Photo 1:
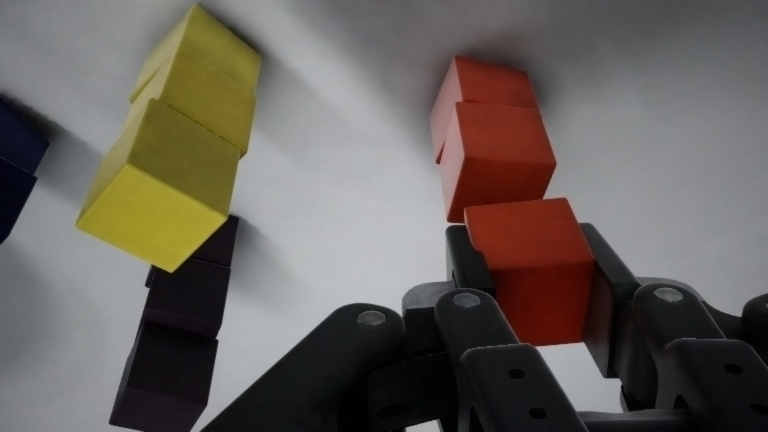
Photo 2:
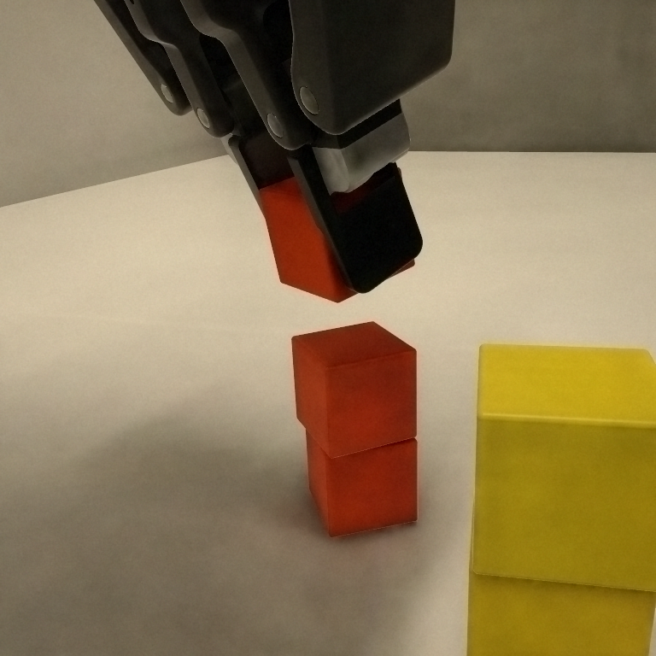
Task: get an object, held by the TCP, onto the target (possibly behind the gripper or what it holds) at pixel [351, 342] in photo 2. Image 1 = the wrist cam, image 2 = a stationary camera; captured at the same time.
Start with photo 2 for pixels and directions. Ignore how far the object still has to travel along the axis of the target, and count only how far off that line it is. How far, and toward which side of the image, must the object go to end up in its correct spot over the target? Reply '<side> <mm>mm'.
right 0.7mm
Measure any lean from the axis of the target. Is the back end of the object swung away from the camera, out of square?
No
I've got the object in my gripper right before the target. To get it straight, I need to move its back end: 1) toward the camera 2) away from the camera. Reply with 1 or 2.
2
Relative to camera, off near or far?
Far
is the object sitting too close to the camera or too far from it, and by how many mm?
too far from the camera, 0.7 mm
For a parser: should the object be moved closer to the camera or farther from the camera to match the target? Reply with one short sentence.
It should be moved closer to the camera.
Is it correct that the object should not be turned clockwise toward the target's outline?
No
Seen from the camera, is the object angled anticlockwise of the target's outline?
Yes
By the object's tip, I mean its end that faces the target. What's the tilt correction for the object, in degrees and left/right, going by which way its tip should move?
8° left
